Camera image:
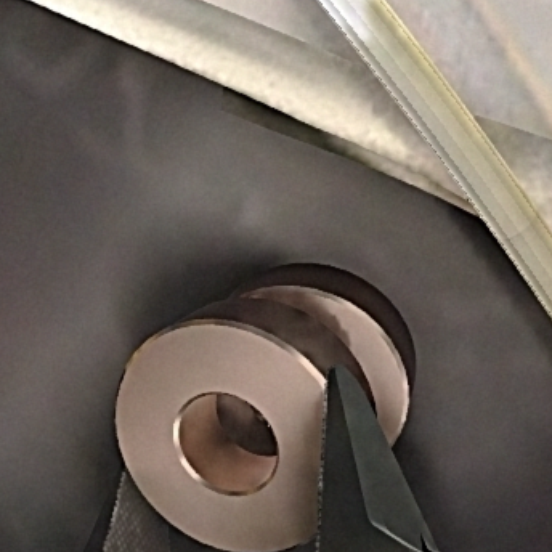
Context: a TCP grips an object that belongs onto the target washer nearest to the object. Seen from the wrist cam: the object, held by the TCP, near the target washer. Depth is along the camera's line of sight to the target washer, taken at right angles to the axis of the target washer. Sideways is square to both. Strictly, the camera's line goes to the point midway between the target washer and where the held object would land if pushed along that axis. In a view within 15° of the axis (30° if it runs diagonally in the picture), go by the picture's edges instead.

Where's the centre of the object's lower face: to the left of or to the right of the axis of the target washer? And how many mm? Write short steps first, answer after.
Leading end at (260, 412), target washer at (294, 393)
Gap along the axis ≈ 10.4 mm
Pushed straight on, it lands at (277, 384)
Its miss has a component of 18.5 px to the left
Scale that way ≈ 5.71 px/mm
Offset = 18.5 / 5.71 = 3.2 mm
Answer: 3.2 mm left
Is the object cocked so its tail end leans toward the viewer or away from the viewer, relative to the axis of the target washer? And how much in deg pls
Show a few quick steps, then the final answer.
Leading end at (260, 412)
10 mm back along its center line: (234, 436)
If it were straight, that would be at (242, 442)
The difference has a component of 1.2 px toward the viewer
At about 5.27 px/mm, that's 1.2 / 5.27 = 0.2 mm
Its tail end leans asin(0.2 / 10) = 1° that way, so its leading end points away from the viewer
Answer: 1° toward
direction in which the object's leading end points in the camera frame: [0.47, -0.06, 0.88]
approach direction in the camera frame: [0.36, -0.15, 0.92]
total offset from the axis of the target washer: 3.2 mm
